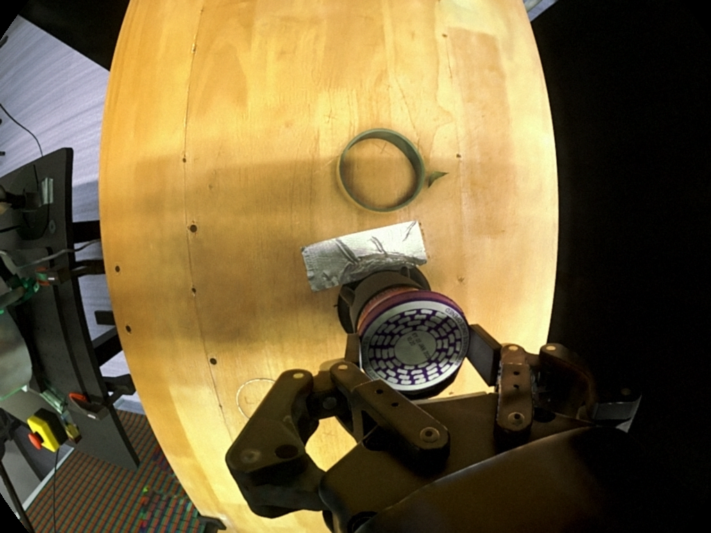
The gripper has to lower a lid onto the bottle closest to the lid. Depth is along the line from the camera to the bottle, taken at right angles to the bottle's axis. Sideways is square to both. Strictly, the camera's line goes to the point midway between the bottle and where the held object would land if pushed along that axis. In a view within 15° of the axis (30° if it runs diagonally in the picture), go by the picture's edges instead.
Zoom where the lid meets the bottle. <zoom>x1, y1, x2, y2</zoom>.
<zoom>290, 210, 590, 510</zoom>
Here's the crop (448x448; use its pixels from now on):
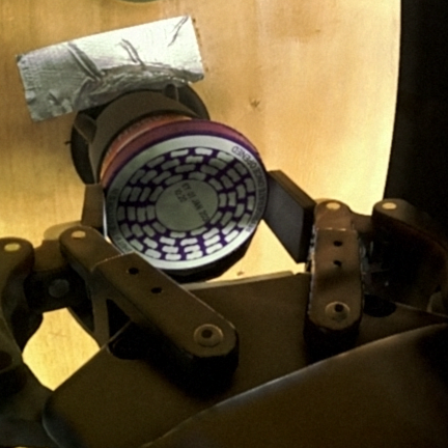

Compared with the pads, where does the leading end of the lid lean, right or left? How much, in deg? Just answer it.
Right, 0.1°

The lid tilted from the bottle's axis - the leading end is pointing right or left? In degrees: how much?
Right, 8.5°

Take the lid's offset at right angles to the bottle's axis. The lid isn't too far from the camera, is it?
No, it isn't.

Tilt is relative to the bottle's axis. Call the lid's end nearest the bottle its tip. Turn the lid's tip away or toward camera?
away

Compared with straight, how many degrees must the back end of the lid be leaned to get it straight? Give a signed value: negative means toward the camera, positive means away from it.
-7.3°
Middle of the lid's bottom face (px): (183, 195)
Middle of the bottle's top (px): (196, 232)
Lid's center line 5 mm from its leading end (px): (186, 203)
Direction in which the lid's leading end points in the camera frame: [-0.01, -0.35, 0.94]
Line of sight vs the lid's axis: 37.3°
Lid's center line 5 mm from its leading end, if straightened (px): (187, 201)
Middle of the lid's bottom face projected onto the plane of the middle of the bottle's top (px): (176, 184)
